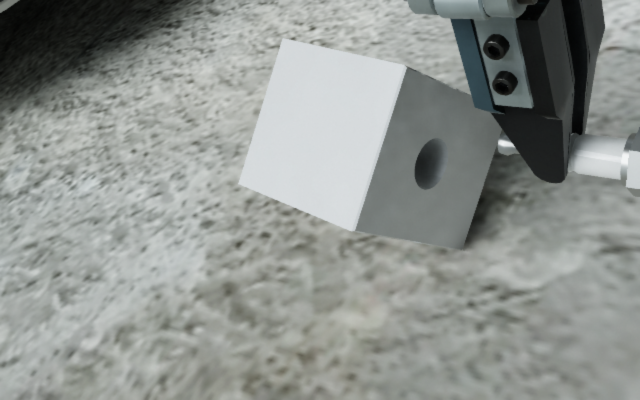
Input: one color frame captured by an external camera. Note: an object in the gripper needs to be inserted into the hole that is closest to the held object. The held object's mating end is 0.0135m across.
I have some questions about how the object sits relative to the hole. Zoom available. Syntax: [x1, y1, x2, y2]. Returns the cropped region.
[280, 0, 640, 360]
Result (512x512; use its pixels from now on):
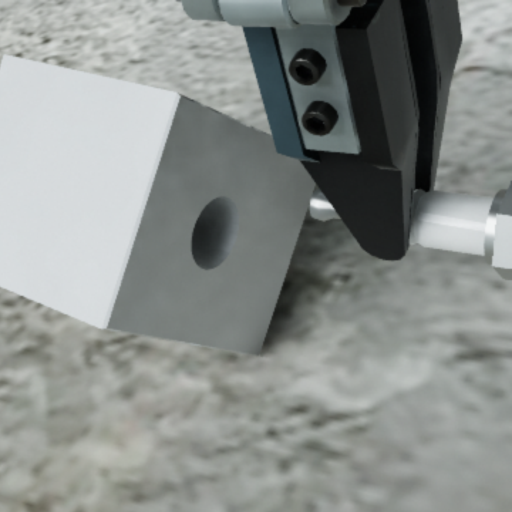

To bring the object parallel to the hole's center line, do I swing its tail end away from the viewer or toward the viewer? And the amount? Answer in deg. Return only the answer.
Toward, 8°

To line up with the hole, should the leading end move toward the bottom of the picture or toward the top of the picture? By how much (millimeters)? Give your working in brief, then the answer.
Leading end at [315, 203], hole at [215, 233]
Gap along the axis ≈ 15.8 mm
Pushed straight in, it lands at [249, 185]
Its miss has a component of 55.7 px toward the top of the picture
Scale that way ≈ 5.03 px/mm
Offset = 55.7 / 5.03 = 11.1 mm
Final answer: Down, 11.1 mm

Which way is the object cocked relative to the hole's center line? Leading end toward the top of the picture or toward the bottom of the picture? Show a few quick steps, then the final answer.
Leading end at [315, 203]
30 mm back along its center line: [473, 224]
If it were straight, that would be at [459, 243]
The difference has a component of 22.4 px toward the top of the picture
At about 5.71 px/mm, that's 22.4 / 5.71 = 3.9 mm
Its tail end leans asin(3.9 / 30) = 7° that way, so its leading end points toward the bottom of the picture
Final answer: Down

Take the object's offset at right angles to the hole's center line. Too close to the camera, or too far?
Too far.

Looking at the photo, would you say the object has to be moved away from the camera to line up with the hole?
No

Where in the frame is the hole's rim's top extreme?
[226, 196]

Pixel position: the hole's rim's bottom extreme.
[204, 269]

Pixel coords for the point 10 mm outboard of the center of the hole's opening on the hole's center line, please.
[256, 246]

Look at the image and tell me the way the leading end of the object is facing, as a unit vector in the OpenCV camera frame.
[-0.81, -0.16, 0.56]

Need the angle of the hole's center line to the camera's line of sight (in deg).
55°
